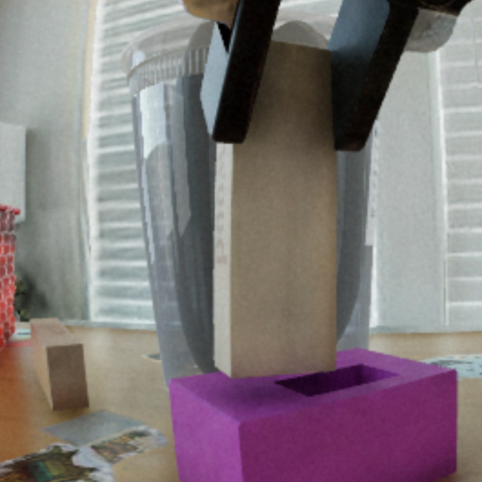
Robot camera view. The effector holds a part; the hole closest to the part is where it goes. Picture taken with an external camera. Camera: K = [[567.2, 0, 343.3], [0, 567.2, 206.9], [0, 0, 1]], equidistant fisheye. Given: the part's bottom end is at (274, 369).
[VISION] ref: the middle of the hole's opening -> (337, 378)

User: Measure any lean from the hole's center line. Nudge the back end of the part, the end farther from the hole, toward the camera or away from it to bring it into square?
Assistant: Toward the camera
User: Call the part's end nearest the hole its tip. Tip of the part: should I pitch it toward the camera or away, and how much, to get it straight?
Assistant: Away, 3°
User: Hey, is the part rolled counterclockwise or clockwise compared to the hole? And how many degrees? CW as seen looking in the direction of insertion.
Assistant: Clockwise, 9 degrees
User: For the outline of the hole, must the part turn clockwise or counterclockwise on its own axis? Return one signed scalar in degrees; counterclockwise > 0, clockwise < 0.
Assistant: 9
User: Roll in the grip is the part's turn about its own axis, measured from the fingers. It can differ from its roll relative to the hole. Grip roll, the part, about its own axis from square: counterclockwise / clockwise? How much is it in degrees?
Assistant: Counterclockwise, 1 degree
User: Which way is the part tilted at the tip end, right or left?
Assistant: Left
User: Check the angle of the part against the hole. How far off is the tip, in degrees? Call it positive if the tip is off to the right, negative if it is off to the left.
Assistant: -2°
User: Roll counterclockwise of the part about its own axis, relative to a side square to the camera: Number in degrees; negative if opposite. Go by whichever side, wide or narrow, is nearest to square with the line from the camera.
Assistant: 20
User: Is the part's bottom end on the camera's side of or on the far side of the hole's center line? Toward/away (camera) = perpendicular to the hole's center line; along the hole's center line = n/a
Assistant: Camera's side
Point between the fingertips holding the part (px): (280, 124)
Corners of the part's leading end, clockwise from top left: (213, 366), (311, 361), (337, 371), (230, 379)
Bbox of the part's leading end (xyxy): [213, 361, 337, 379]
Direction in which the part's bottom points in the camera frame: [0.00, 1.00, -0.09]
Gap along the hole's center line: 0.0046 m
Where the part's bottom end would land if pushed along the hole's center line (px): (275, 388)
